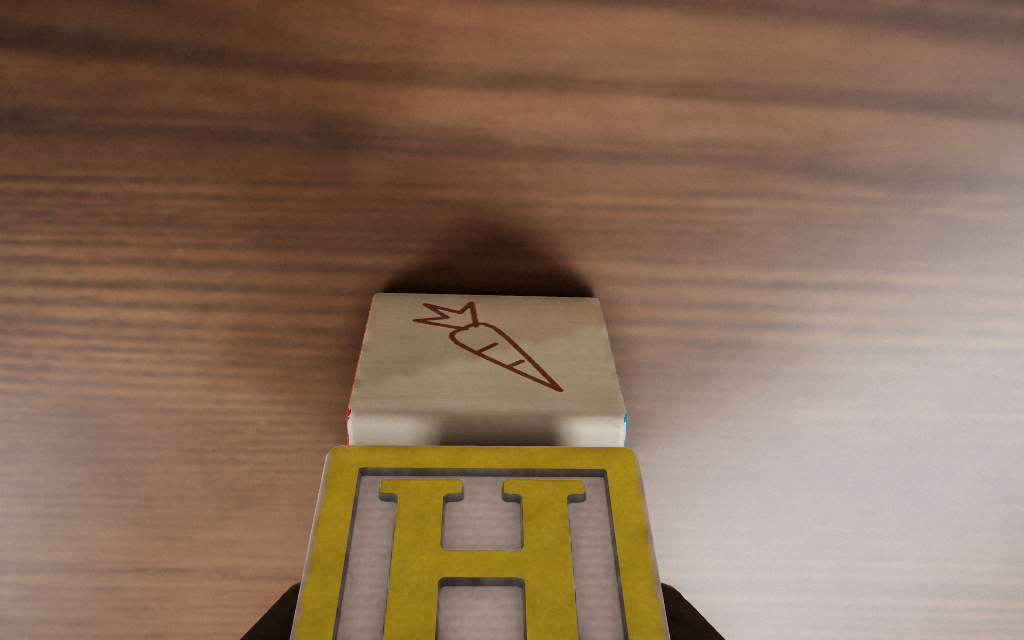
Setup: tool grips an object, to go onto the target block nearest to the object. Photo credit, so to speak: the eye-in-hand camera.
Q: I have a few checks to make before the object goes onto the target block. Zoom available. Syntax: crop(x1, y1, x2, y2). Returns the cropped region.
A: crop(200, 150, 690, 640)
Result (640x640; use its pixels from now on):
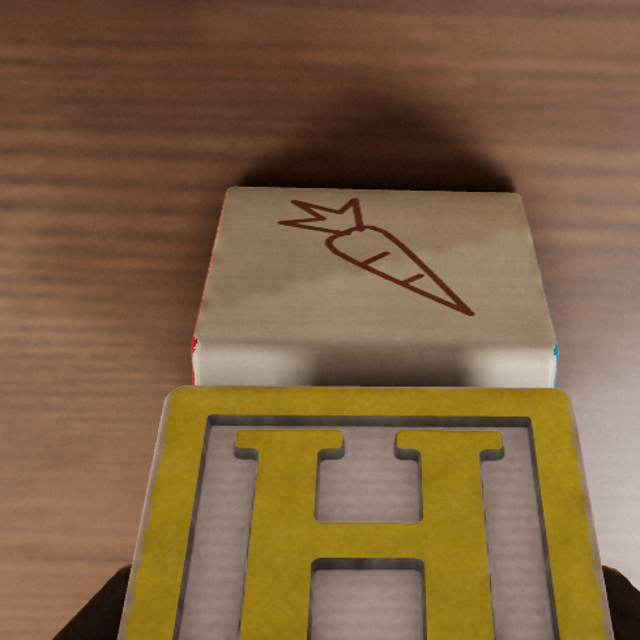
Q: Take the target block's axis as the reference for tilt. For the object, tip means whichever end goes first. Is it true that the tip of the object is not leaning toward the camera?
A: No
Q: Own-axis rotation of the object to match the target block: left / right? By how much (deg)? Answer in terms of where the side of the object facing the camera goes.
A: Right, 1.0°
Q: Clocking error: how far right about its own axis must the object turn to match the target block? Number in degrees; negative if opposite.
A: +1.0
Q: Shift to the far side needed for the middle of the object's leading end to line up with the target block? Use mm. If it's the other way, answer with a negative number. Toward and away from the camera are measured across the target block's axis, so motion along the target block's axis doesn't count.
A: +2.9
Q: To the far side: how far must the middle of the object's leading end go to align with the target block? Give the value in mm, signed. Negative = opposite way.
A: +2.9
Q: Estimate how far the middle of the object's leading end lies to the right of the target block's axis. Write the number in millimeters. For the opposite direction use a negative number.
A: -0.2
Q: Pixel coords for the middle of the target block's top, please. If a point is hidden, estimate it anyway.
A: (371, 492)
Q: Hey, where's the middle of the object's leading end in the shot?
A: (368, 521)
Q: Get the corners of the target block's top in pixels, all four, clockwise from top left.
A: (187, 341), (563, 347), (533, 625), (200, 622)
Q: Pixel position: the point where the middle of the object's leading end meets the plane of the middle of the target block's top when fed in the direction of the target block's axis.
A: (369, 465)
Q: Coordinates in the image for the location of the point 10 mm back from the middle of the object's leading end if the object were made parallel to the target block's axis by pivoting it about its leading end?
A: (368, 613)
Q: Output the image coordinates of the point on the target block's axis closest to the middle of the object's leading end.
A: (371, 550)
